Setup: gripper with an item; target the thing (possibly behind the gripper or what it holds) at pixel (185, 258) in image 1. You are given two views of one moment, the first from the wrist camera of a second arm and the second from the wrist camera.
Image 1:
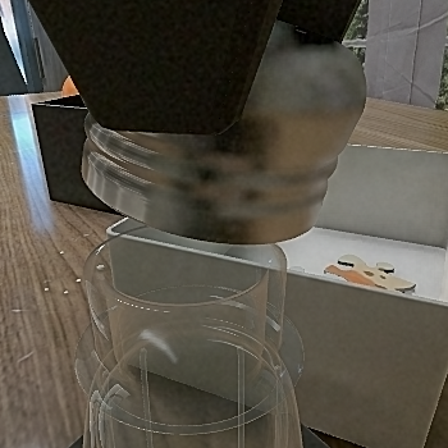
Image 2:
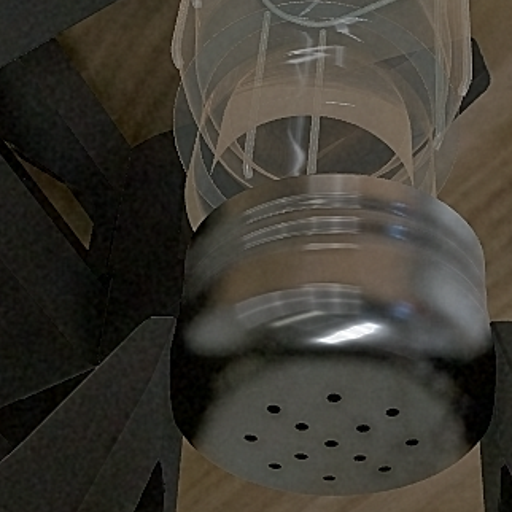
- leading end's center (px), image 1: (202,183)
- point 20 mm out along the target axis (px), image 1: (178,118)
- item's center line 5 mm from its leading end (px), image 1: (210,149)
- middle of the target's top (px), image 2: (310,204)
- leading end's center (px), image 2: (335,272)
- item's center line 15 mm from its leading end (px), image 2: (333,389)
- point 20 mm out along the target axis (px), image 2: (301,316)
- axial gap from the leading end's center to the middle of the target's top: 10.7 mm
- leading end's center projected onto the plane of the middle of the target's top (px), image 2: (337,216)
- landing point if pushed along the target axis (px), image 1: (204,251)

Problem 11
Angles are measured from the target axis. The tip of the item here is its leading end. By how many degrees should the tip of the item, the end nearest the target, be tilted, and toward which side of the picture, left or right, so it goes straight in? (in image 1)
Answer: 12.3° to the right

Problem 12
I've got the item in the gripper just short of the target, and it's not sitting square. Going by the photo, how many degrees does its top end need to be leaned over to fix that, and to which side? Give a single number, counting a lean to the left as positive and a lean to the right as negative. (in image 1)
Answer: 12.3°

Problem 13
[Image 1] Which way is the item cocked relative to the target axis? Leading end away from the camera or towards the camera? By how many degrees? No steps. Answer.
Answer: 4.9 degrees away

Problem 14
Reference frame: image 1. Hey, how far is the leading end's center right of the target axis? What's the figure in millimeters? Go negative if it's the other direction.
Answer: 2.9

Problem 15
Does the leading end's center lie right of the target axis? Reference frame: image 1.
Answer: yes

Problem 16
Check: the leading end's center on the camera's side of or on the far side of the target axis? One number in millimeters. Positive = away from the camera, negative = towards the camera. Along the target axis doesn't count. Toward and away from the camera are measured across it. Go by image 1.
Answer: 2.2

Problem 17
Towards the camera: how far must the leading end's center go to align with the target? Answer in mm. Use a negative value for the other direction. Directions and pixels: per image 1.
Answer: 2.2

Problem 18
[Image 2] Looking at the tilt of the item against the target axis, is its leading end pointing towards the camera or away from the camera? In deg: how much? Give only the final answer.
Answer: 13.2 degrees towards

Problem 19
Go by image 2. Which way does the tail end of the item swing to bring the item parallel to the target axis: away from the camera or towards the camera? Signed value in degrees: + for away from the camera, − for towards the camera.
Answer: -13.2
